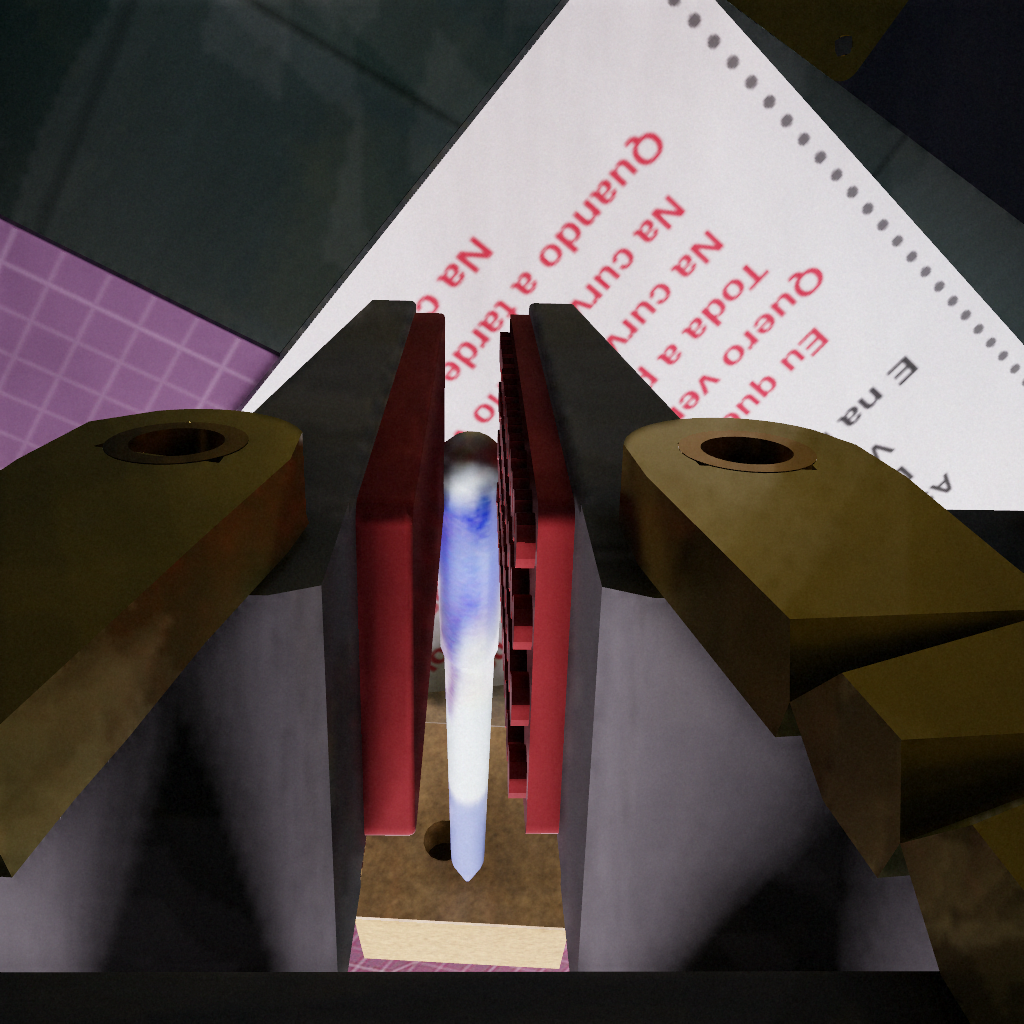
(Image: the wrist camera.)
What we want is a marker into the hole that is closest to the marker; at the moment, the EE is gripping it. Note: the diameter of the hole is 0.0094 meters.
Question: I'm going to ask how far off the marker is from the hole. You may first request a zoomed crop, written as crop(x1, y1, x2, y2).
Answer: crop(390, 770, 570, 950)
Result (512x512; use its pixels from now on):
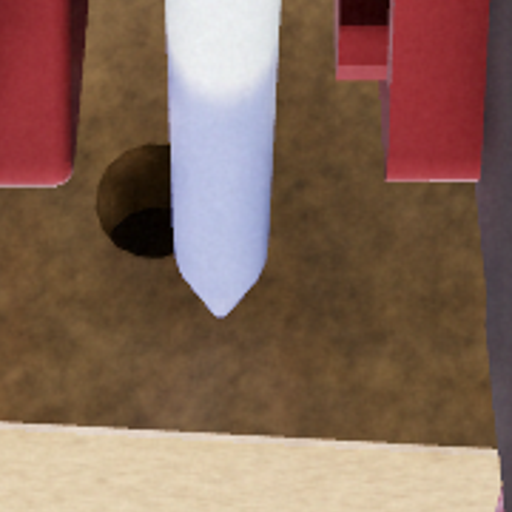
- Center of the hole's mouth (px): [154, 200]
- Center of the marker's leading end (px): [220, 306]
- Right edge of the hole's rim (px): [213, 198]
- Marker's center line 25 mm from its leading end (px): [221, 202]
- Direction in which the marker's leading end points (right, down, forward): [-0.04, 0.58, 0.81]
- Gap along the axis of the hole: 2.6 mm
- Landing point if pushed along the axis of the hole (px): [220, 318]
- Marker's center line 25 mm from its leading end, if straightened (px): [221, 184]
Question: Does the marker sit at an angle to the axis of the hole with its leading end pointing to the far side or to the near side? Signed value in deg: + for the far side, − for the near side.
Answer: +3
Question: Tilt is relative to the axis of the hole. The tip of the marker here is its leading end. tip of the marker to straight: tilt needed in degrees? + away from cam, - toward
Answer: -3°
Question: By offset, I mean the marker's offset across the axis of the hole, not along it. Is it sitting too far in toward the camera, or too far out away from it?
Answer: Too far in toward the camera
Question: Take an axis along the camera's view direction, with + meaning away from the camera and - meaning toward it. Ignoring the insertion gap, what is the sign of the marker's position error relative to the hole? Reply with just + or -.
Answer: -
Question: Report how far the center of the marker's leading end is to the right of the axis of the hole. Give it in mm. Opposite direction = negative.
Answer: +5.1
